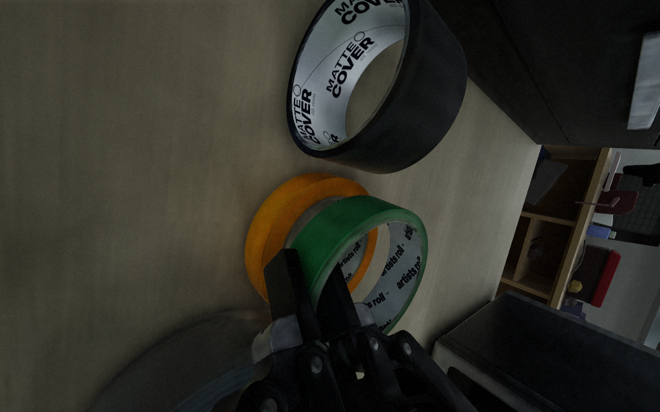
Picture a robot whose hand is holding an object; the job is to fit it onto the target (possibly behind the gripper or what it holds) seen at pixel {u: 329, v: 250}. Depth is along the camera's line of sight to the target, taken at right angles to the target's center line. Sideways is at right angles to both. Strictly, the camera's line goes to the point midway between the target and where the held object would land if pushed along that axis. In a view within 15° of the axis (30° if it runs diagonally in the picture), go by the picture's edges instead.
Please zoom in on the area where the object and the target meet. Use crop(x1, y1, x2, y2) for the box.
crop(160, 90, 440, 370)
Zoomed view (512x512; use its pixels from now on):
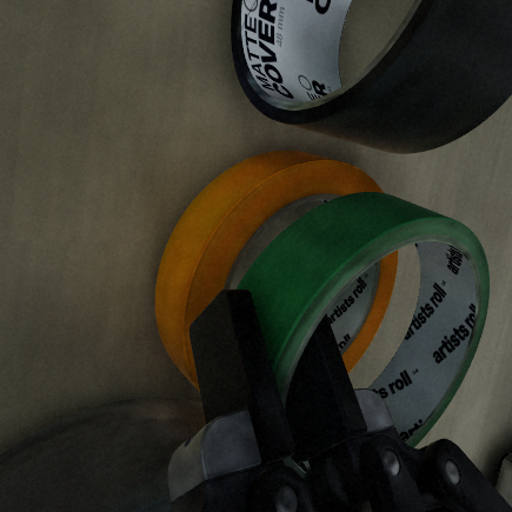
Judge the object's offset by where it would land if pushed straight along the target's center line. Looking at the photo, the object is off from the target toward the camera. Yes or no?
Yes
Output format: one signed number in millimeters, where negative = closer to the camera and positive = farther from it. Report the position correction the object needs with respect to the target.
12
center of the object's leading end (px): [339, 322]
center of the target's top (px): [310, 293]
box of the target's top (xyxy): [181, 159, 399, 421]
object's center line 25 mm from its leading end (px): [394, 364]
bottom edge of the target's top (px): [239, 420]
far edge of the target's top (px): [377, 333]
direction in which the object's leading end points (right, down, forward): [-0.58, -0.31, 0.75]
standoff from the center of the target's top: 29 mm
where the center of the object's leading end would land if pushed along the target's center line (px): [287, 291]
